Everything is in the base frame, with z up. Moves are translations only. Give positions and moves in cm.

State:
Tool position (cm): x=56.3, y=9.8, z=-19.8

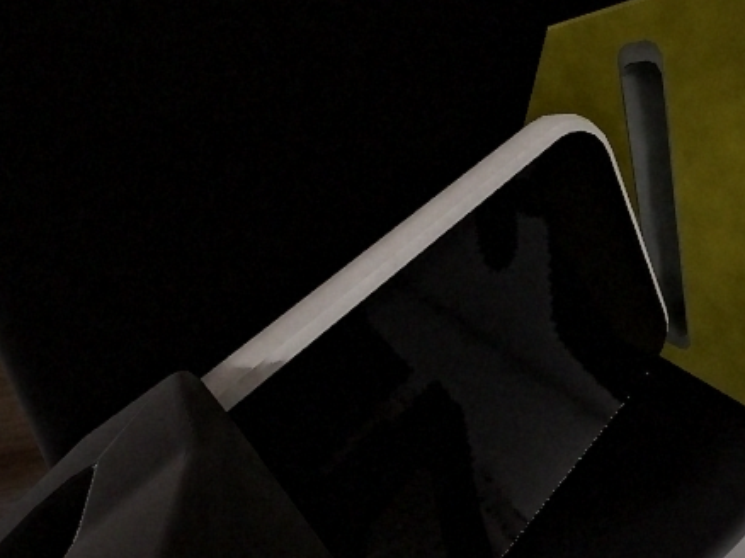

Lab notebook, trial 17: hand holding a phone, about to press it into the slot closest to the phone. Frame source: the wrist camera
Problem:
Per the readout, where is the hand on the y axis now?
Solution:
9.8
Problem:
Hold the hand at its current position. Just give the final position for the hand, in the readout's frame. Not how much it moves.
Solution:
x=56.3, y=9.8, z=-19.8
